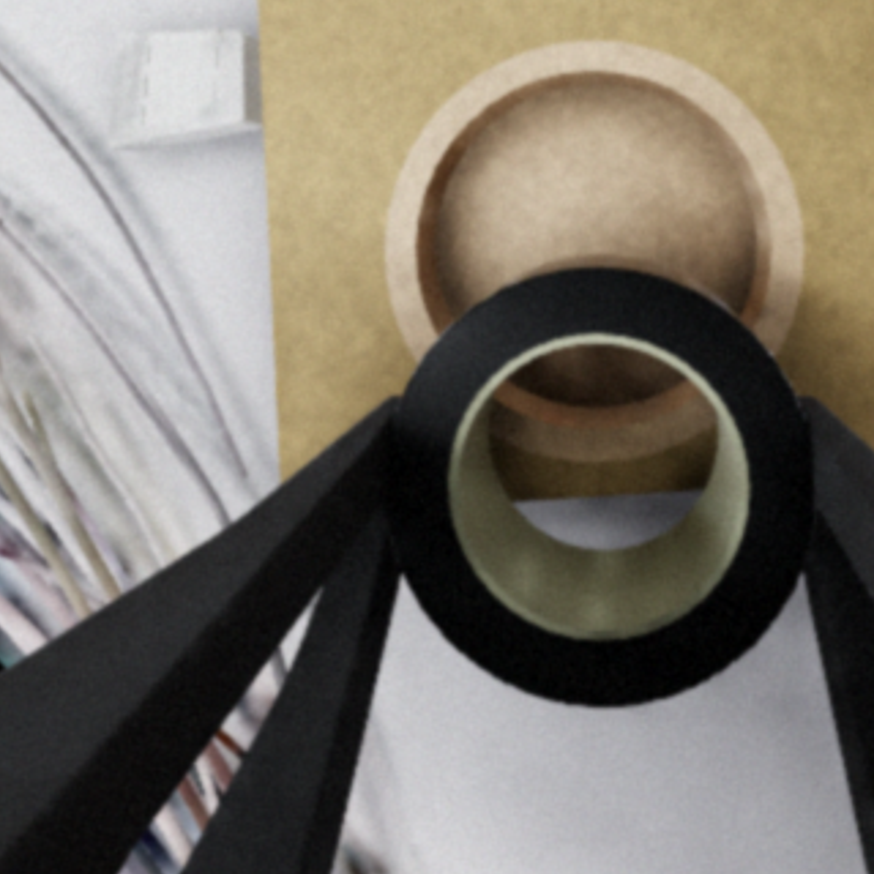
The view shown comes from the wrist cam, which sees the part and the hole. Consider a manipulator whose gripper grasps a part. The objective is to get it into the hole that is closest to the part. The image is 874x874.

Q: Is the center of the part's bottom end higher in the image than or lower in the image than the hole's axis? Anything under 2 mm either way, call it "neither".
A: lower
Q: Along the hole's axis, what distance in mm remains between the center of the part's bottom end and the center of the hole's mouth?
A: Can't tell exactly from nearly end-on: probably 0 to 12 mm. A side view would help.
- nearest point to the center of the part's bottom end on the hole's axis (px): [591, 248]
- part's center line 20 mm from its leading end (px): [597, 483]
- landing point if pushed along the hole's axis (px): [602, 425]
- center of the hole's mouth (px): [592, 247]
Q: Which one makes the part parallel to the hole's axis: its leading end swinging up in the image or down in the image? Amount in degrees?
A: down, 1 degree
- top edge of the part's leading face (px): [602, 253]
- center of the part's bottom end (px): [602, 431]
